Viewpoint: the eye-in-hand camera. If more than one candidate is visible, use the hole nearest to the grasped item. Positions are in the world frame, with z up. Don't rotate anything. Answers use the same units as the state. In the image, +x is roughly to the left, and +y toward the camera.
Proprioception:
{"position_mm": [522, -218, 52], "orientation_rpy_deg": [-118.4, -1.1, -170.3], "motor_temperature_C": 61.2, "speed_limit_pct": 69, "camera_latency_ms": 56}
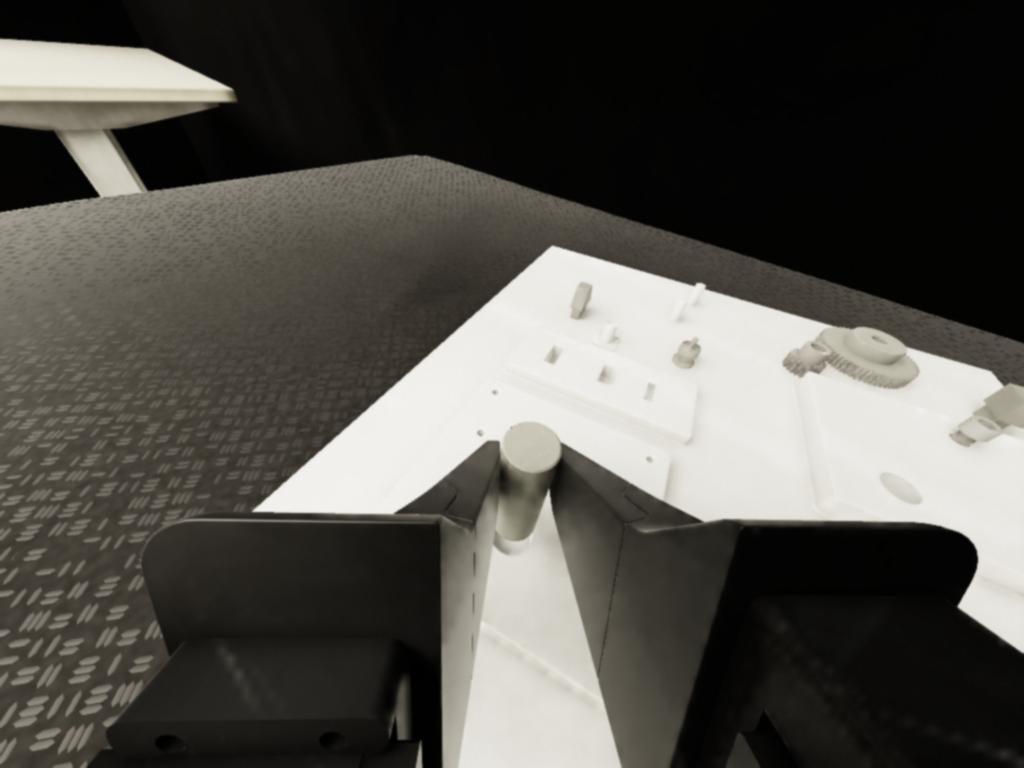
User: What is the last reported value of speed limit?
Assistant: 69%

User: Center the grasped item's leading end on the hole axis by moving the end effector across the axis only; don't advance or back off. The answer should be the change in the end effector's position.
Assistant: [0, -2, 0]

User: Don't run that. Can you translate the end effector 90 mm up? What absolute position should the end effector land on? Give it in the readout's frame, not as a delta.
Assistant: [522, -218, 142]
